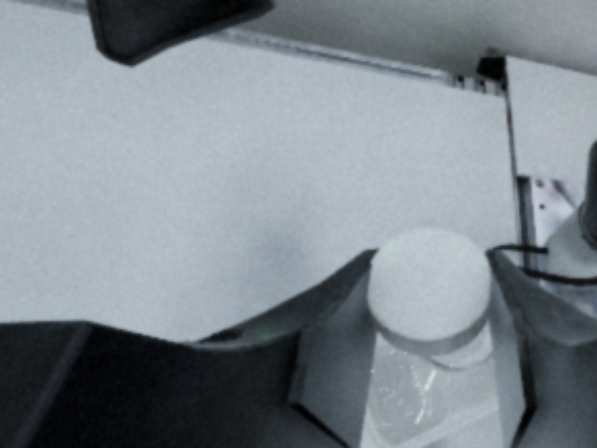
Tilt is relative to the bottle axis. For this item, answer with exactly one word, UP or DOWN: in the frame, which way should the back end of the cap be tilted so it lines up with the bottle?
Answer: DOWN

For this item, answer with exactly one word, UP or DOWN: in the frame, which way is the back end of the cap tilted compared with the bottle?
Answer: UP

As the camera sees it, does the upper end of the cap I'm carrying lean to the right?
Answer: No

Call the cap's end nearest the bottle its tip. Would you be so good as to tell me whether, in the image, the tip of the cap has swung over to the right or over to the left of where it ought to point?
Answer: It has swung 15° over to the right.

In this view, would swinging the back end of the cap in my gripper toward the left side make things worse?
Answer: Yes

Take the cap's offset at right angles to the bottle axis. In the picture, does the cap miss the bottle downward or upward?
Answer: It misses downward in the picture.

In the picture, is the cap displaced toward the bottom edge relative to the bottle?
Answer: Yes

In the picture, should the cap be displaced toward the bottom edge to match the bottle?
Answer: No

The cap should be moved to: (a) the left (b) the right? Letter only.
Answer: b
